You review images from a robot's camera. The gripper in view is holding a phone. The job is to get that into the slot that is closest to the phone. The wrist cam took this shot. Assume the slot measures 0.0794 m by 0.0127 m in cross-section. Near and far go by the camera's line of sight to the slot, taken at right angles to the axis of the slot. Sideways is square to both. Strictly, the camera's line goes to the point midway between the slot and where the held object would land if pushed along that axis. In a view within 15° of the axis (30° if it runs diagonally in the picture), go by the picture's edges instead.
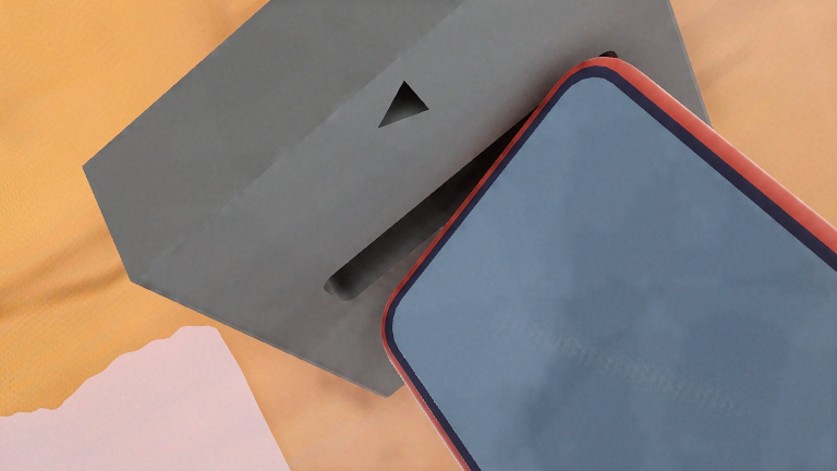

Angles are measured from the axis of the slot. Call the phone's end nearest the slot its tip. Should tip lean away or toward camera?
toward
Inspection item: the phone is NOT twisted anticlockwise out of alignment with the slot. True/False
False
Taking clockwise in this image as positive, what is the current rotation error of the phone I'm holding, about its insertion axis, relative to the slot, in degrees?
-16°
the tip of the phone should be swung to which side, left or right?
right
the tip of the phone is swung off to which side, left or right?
left
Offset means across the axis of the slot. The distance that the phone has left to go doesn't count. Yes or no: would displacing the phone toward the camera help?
No
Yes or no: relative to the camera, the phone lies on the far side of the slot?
No
